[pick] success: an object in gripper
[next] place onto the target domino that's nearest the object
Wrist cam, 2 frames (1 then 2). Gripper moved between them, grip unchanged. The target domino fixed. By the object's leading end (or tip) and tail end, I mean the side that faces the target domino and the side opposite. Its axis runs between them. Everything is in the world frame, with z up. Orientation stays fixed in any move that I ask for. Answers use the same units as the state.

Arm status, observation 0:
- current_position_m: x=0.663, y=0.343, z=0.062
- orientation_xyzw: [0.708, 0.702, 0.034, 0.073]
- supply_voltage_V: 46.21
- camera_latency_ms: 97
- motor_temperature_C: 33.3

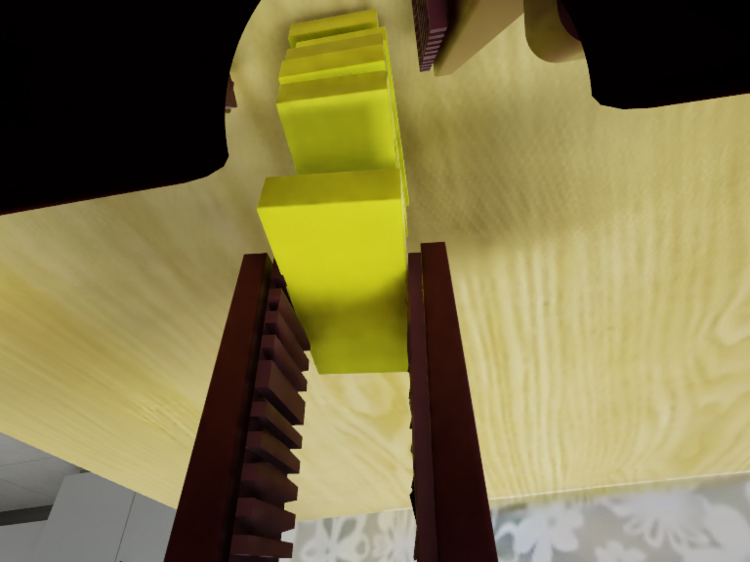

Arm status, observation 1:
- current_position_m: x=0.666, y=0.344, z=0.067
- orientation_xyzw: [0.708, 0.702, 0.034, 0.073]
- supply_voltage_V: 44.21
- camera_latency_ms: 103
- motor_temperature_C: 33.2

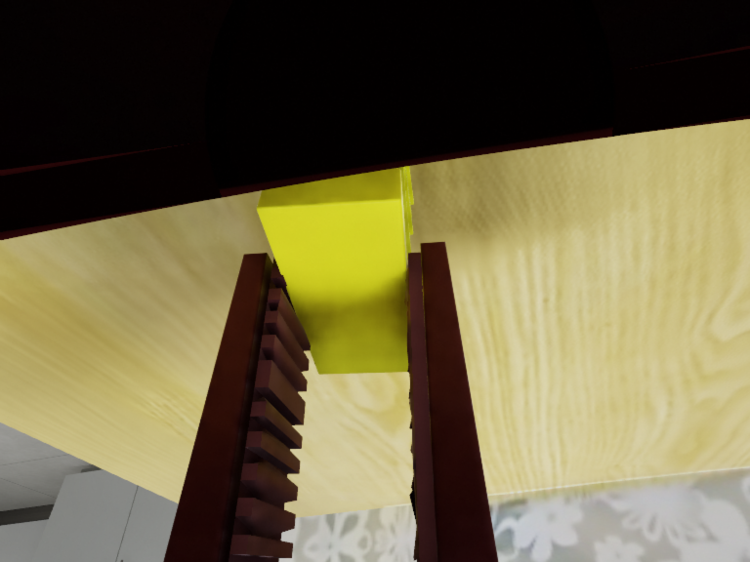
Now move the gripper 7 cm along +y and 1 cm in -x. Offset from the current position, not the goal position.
x=-0.010, y=0.070, z=0.000
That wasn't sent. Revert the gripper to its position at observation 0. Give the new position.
x=0.663, y=0.343, z=0.062
